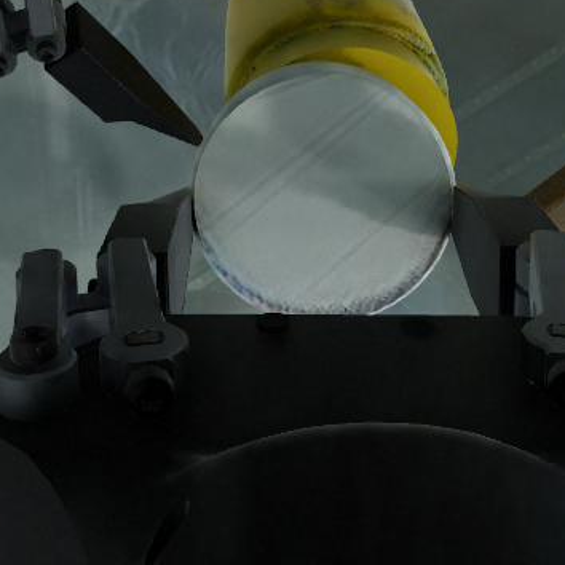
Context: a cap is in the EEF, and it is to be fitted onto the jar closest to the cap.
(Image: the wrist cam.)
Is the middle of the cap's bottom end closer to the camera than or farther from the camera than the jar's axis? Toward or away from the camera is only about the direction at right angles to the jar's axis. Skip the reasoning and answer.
farther

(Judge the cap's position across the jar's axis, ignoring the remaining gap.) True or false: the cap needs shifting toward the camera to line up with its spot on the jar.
True

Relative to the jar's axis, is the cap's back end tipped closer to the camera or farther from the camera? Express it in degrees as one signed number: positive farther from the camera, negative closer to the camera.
-13

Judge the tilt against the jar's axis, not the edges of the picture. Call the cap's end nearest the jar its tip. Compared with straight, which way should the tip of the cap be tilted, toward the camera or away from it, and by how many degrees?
Toward the camera, 13°

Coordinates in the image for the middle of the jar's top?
x=345, y=149

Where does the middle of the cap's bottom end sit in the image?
x=318, y=179

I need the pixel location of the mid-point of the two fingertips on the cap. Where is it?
x=318, y=193

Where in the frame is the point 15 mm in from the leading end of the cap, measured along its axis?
x=321, y=200

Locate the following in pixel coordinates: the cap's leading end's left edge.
x=199, y=198

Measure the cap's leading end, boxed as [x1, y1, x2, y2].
[198, 60, 441, 293]

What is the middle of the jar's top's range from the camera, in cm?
24.5 cm

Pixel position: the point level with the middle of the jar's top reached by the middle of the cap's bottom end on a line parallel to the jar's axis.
x=316, y=164

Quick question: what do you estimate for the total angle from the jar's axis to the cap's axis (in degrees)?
13 degrees
